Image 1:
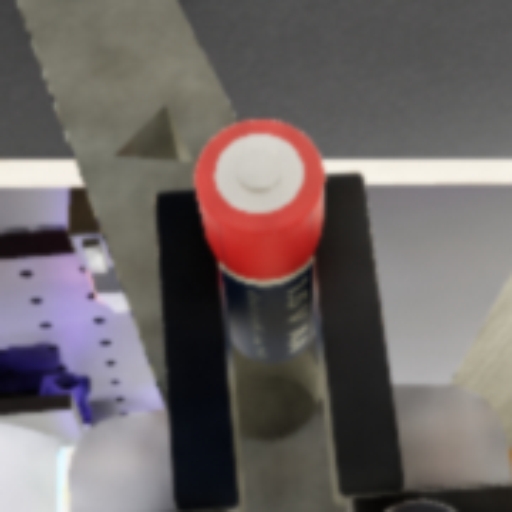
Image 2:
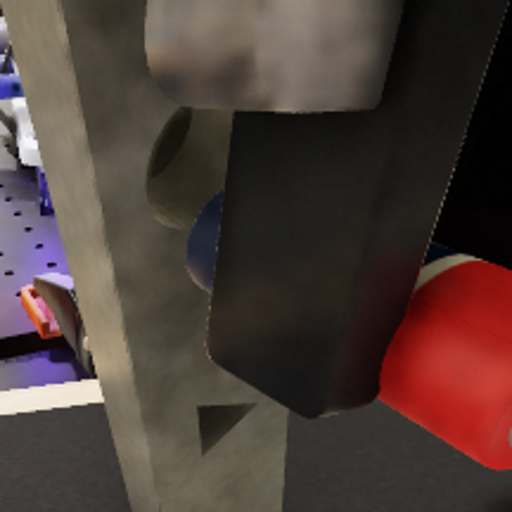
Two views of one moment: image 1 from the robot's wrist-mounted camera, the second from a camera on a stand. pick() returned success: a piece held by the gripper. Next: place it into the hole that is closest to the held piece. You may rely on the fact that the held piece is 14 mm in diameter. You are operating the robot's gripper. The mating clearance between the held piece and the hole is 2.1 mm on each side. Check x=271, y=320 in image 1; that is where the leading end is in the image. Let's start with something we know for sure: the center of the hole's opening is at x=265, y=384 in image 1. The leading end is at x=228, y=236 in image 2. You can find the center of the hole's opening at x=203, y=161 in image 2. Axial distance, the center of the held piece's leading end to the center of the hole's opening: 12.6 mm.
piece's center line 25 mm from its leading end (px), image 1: x=266, y=259
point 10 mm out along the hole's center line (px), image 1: x=262, y=360
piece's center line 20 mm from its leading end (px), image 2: x=325, y=283
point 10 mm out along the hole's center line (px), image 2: x=242, y=185
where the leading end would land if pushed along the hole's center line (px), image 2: x=183, y=203
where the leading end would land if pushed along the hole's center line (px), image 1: x=275, y=352
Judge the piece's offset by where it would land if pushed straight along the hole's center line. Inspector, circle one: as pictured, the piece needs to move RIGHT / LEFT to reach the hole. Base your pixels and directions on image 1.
Left
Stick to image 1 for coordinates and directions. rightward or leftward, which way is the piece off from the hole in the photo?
rightward
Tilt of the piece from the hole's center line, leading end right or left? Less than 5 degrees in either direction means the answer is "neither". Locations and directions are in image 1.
neither
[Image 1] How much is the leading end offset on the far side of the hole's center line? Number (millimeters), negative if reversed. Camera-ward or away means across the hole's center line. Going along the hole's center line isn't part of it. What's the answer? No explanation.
5.2
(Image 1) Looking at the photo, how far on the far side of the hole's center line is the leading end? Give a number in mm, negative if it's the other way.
5.2
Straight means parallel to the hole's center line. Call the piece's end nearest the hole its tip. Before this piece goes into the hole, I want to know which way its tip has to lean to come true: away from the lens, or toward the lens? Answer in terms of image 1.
Toward the lens
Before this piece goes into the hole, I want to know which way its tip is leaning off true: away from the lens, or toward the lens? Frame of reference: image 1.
Away from the lens
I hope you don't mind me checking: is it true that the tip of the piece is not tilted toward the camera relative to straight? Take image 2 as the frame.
Yes
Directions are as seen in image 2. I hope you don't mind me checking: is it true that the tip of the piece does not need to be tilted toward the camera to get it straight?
No
